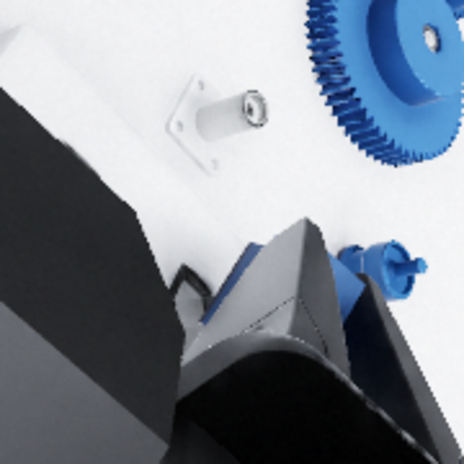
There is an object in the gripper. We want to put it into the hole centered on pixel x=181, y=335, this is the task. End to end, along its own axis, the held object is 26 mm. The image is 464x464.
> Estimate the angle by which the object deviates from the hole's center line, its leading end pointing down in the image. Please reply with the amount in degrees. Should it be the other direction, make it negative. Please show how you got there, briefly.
Leading end at (239, 294)
10 mm back along its center line: (265, 302)
If it were straight, that would be at (277, 287)
The difference has a component of 13.1 px down in the image
At about 5.88 px/mm, that's 13.1 / 5.88 = 2.2 mm
Its rear end leans asin(2.2 / 10) = 13° that way, so its leading end points up in the image
So: -13

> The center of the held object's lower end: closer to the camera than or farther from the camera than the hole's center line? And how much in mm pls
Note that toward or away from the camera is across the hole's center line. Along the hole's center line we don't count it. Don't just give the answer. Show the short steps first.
Leading end at (239, 294), hole at (181, 335)
Gap along the axis ≈ 7.9 mm
Pushed straight in, it lands at (211, 298)
Its miss has a component of 33.3 px farther from the camera
Scale that way ≈ 3.79 px/mm
Offset = 33.3 / 3.79 = 8.8 mm
So: 8.8 mm farther

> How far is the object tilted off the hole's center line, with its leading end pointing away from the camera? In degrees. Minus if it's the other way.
18
